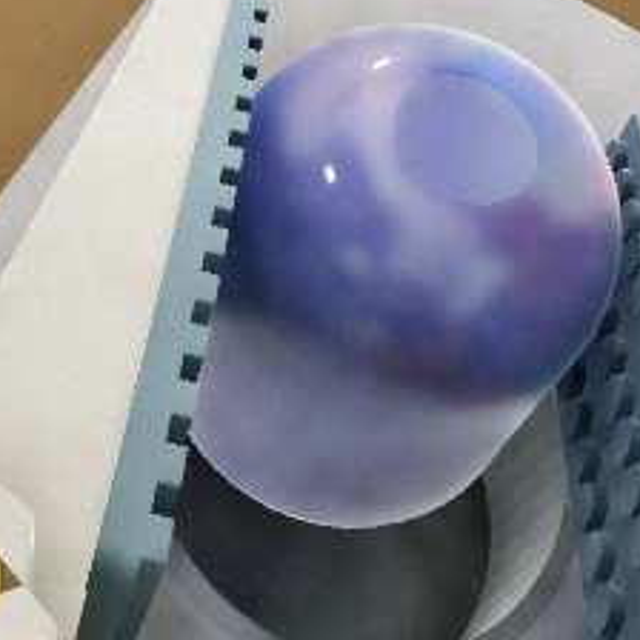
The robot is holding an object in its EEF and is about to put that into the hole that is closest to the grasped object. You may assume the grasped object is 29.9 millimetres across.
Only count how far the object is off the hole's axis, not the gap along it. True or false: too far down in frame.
False
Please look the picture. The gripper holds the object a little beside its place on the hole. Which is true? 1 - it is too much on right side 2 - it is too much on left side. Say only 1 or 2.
2
